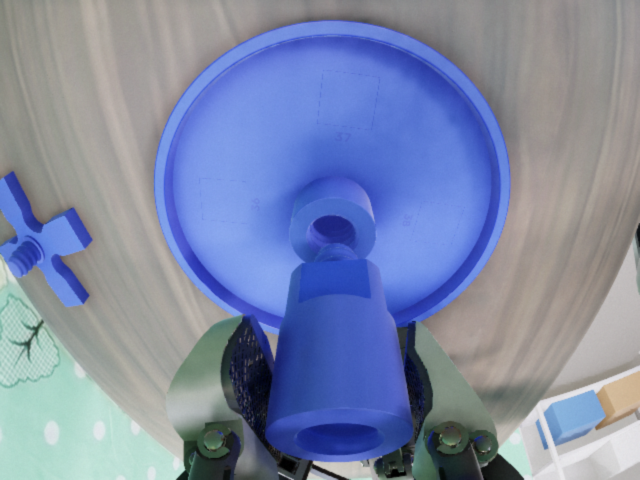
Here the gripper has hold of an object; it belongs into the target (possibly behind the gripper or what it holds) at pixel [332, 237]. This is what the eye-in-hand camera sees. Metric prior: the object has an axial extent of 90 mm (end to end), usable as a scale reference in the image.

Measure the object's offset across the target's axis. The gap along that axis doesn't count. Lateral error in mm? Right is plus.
2 mm

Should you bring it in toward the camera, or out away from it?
In toward the camera

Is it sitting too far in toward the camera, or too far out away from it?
Too far out away from it
